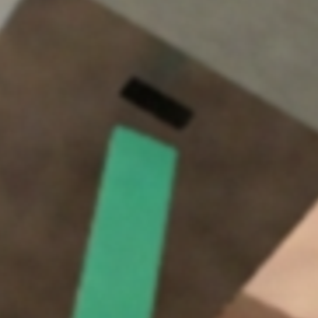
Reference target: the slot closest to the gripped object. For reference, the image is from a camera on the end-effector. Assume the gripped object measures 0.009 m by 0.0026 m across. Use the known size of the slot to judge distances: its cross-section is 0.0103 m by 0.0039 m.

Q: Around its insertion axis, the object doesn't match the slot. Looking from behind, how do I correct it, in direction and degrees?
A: Clockwise by 11°
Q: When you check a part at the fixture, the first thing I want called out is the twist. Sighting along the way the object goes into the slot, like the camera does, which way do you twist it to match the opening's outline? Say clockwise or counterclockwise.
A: clockwise
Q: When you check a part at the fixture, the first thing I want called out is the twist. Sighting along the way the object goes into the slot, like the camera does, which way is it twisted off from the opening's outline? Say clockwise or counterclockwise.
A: counterclockwise
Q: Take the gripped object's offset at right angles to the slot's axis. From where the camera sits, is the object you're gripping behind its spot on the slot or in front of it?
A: Behind
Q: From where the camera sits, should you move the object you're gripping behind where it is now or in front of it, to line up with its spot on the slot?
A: In front
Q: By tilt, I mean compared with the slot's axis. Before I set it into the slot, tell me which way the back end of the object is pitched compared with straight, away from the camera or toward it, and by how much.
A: Toward the camera by 12°
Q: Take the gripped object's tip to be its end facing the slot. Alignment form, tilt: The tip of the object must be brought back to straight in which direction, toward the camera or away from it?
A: The tip must be brought back 12° toward the camera.
